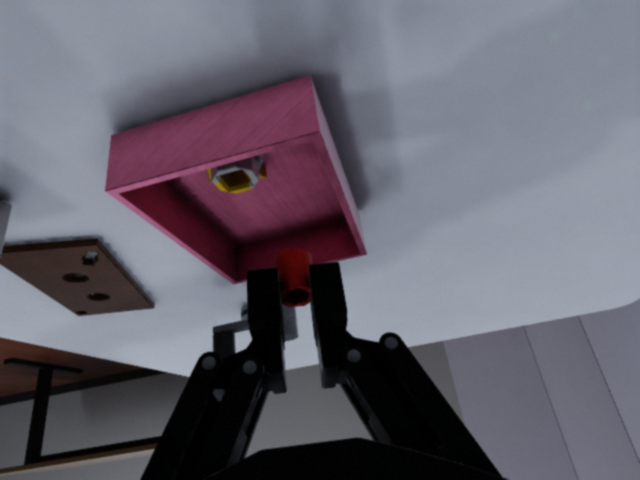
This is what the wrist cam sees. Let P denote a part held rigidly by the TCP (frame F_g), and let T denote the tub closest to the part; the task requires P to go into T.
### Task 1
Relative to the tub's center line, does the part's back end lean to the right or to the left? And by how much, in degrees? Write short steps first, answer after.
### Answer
Leading end at (303,264)
10 mm back along its center line: (306,289)
If it were straight, that would be at (307,293)
The difference has a component of 0.6 px to the left
At about 3.12 px/mm, that's 0.6 / 3.12 = 0.2 mm
Its back end leans asin(0.2 / 10) = 1° that way, so its leading end points to the right
Answer: 1° left

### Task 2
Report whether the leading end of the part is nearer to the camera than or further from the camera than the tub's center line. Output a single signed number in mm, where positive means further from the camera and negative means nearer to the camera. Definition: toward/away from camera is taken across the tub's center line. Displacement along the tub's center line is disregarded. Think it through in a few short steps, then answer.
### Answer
Leading end at (303,264), tub at (264,229)
Gap along the axis ≈ 29.6 mm
Pushed straight in, it lands at (294,190)
Its miss has a component of 36.2 px nearer to the camera
Scale that way ≈ 1.31 px/mm
Offset = 36.2 / 1.31 = 27.6 mm
Answer: -27.6

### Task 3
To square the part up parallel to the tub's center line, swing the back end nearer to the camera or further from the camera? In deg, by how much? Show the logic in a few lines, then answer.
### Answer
If it were straight, the part would be seen about 67° from end-on
It's seen about 53° from end-on
Its back end leans 67 - 53 = 14° nearer to the camera, so its leading end points further from the camera
Answer: 14° further

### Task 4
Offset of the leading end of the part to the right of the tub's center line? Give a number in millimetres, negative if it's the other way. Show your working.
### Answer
Leading end at (303,264), tub at (264,229)
Gap along the axis ≈ 29.6 mm
Pushed straight in, it lands at (294,190)
Its miss has a component of 33.5 px to the right
Scale that way ≈ 2.56 px/mm
Offset = 33.5 / 2.56 = 13.1 mm
Answer: 13.1
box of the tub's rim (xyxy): [117, 139, 361, 282]
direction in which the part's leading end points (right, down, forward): [-0.12, -0.75, 0.65]
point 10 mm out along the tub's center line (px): (266,251)
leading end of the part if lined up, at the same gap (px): (269,296)
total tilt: 14°
